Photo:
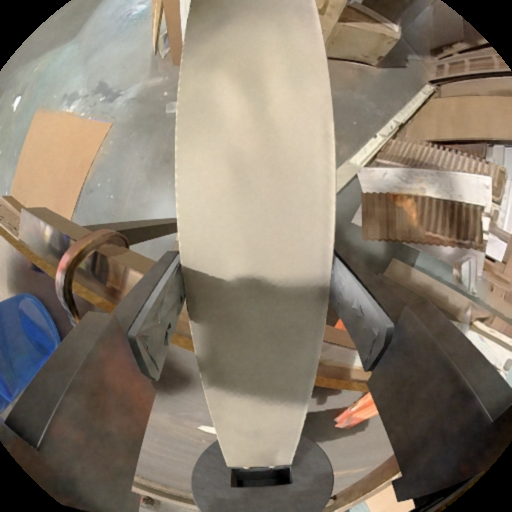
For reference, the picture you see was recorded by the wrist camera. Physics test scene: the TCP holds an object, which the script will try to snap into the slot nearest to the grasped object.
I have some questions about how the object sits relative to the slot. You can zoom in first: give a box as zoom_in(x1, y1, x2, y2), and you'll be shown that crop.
zoom_in(120, 272, 360, 512)
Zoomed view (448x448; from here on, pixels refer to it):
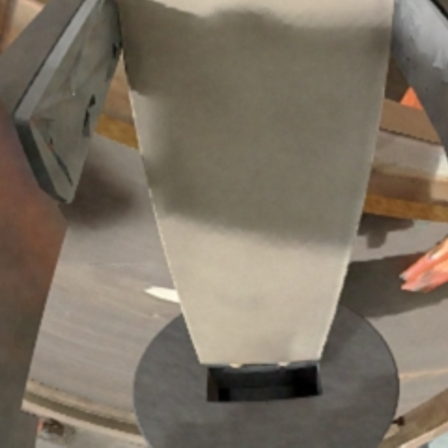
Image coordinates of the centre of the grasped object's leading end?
(259, 359)
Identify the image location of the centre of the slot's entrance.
(263, 383)
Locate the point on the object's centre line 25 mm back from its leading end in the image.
(259, 339)
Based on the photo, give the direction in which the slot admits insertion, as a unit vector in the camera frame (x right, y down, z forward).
[0.09, 0.98, 0.19]
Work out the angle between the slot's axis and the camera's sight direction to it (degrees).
21
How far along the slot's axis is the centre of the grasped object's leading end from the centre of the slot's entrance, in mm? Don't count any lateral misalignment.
Unclear from this far: about 3 to 26 mm. A closer look would settle it.
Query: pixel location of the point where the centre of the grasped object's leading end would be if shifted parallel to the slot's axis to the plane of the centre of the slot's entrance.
(263, 374)
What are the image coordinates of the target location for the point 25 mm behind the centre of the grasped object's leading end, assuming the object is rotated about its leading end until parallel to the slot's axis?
(254, 335)
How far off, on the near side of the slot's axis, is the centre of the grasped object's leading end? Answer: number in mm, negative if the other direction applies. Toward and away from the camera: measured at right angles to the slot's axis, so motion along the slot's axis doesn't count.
-5
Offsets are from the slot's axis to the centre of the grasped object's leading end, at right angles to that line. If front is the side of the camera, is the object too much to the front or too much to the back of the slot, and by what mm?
Too much to the back, 5 mm.
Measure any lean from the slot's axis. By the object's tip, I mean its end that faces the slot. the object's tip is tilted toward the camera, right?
no
